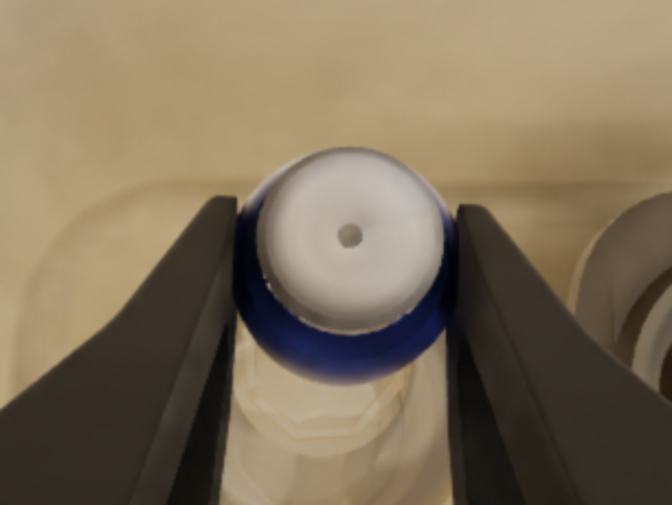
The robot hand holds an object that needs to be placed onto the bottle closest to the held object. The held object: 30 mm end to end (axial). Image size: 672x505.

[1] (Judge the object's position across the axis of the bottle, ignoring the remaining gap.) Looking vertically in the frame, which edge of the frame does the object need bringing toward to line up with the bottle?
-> The bottom edge
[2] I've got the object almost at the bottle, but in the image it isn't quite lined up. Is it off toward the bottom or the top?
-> top
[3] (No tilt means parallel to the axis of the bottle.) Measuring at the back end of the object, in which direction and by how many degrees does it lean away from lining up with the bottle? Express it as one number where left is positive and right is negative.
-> +2°
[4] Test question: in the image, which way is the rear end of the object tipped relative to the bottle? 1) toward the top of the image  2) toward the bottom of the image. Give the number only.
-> 2
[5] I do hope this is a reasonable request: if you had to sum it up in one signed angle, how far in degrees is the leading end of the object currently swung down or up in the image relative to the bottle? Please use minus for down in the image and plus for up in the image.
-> +2°
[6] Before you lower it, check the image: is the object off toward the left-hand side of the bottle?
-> No
